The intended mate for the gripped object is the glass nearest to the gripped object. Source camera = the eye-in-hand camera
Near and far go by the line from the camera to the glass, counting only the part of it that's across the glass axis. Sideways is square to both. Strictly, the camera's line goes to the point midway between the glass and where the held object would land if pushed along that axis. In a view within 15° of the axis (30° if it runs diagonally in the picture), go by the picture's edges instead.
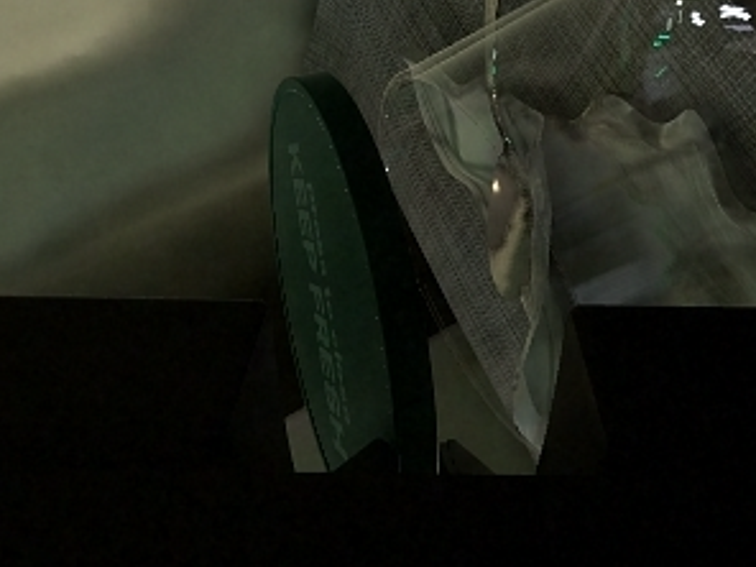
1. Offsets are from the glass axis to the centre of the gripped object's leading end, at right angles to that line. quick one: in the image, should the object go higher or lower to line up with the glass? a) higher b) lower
b
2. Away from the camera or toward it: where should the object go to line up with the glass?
Toward it
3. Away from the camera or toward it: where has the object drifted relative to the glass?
Away from it
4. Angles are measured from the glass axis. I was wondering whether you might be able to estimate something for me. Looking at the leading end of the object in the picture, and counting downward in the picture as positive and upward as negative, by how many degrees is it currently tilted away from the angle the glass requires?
+11°
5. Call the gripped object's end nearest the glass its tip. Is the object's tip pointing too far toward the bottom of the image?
Yes
